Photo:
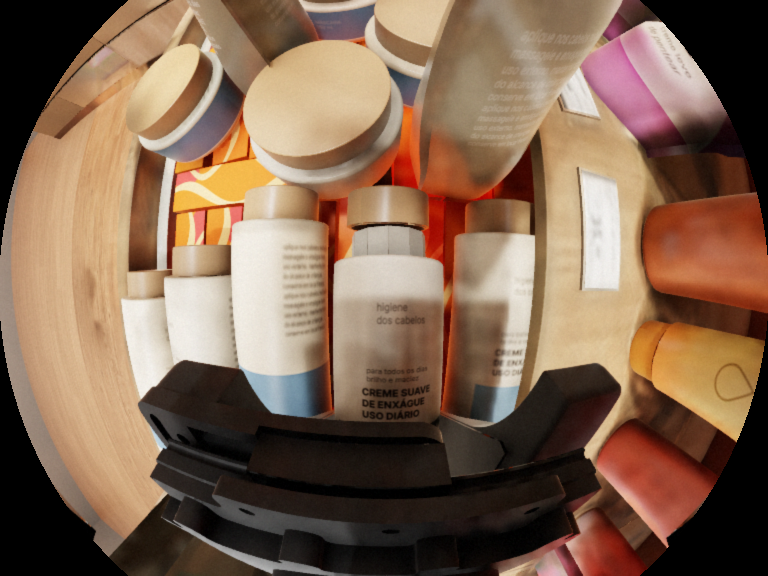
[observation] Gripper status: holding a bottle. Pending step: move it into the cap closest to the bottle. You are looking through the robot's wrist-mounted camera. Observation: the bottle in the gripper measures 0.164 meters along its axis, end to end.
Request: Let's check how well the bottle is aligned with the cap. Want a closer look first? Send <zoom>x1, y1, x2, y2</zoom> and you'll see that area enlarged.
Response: <zoom>200, 140, 530, 470</zoom>
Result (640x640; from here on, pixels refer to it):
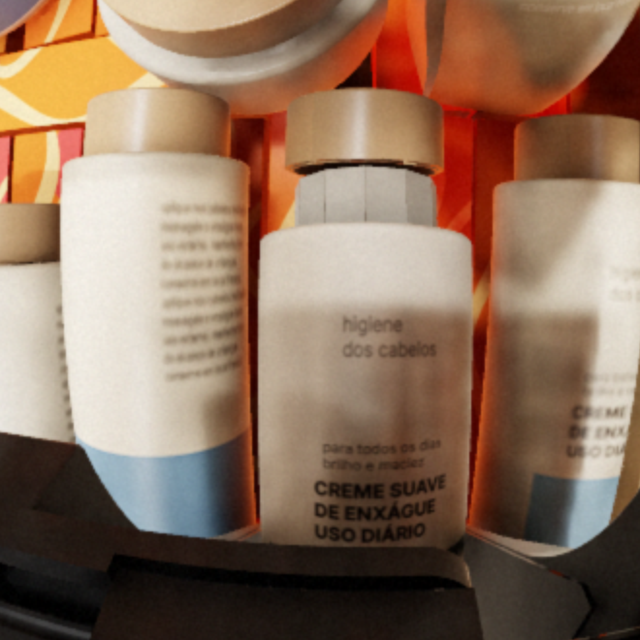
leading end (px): [365, 186]
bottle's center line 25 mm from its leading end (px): [365, 275]
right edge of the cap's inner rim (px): [435, 173]
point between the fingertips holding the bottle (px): [358, 536]
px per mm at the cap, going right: 3.5
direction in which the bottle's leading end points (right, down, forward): [0.01, -1.00, 0.07]
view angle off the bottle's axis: 75°
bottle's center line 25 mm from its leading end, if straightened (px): [364, 275]
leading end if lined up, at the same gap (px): [364, 187]
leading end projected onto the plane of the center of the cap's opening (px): [366, 171]
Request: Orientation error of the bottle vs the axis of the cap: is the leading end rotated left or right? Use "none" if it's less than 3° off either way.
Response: none
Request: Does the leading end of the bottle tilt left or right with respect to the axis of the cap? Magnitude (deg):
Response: 0°
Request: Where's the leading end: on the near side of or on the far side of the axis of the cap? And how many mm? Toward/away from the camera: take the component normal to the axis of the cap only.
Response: Unclear from this view: somewhere between 14.0 mm to the near side and 6.0 mm to the far side. A closer look or another angle would help.
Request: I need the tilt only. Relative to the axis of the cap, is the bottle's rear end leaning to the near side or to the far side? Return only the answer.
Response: near side
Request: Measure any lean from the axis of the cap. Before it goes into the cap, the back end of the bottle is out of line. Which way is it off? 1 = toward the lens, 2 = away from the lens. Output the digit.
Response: 1
